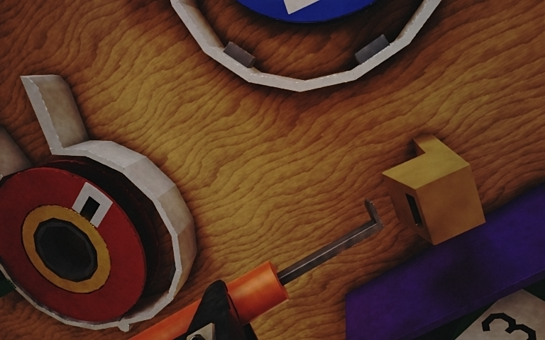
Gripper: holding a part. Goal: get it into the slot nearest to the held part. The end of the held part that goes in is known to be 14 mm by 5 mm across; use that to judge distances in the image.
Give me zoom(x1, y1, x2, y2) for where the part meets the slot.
zoom(250, 120, 470, 340)
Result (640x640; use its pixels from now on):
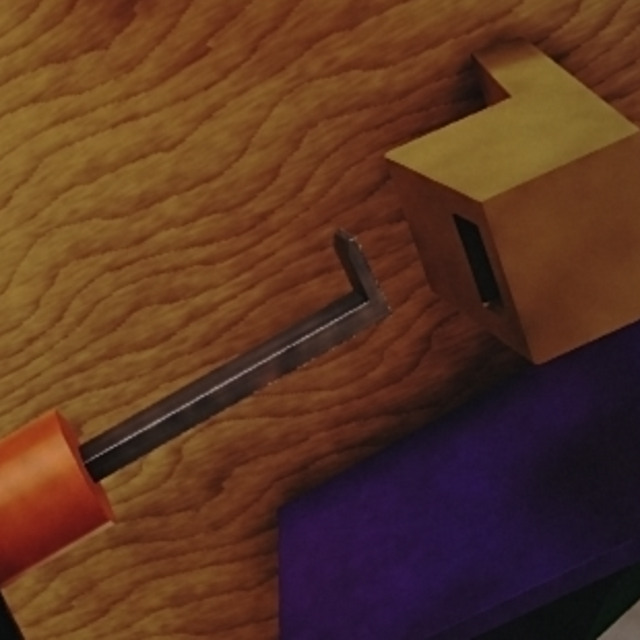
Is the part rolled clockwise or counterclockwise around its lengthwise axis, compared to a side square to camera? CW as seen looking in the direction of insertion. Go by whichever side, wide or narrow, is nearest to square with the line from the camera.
Clockwise
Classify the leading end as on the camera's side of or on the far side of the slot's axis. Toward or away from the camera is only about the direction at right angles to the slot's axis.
Far side
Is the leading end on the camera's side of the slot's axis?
No
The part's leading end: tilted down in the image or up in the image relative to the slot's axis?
Up
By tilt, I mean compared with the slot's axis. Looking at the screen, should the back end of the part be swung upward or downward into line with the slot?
upward
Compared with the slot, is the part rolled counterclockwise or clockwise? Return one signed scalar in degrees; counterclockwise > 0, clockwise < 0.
-1
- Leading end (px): [368, 270]
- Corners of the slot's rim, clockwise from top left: [452, 212], [477, 225], [509, 323], [483, 305]
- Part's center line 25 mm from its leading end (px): [220, 354]
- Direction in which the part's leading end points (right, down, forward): [0.87, -0.48, 0.04]
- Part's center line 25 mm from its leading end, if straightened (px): [212, 339]
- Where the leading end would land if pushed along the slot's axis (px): [445, 235]
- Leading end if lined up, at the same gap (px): [398, 303]
